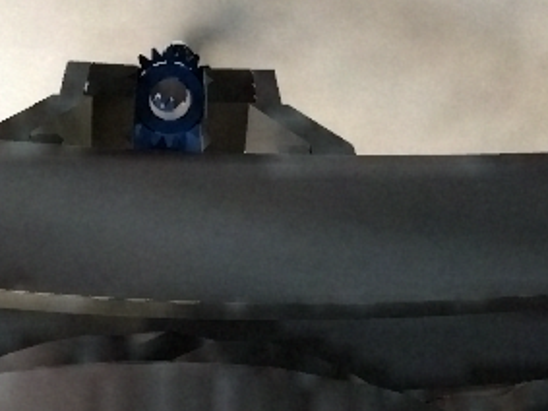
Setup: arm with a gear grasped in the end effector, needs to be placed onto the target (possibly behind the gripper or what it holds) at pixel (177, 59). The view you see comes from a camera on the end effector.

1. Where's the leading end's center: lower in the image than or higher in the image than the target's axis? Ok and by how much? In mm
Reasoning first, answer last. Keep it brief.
Leading end at [168, 93], target at [177, 59]
Gap along the axis ≈ 2.3 mm
Pushed straight on, it lands at [168, 92]
Its miss has a component of 33.0 px toward the bottom of the picture
Scale that way ≈ 4.38 px/mm
Offset = 33.0 / 4.38 = 7.5 mm
=> 7.5 mm lower
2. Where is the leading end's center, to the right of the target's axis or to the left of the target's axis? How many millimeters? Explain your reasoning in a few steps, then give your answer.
Leading end at [168, 93], target at [177, 59]
Gap along the axis ≈ 2.3 mm
Pushed straight on, it lands at [168, 92]
Its miss has a component of 9.4 px to the left
Scale that way ≈ 4.41 px/mm
Offset = 9.4 / 4.41 = 2.1 mm
=> 2.1 mm left
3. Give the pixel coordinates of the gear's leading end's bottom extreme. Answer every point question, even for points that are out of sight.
[168, 141]
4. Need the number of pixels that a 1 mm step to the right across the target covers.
4.4
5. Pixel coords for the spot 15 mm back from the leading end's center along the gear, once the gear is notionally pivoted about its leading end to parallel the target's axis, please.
[168, 99]
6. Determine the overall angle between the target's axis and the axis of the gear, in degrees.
1
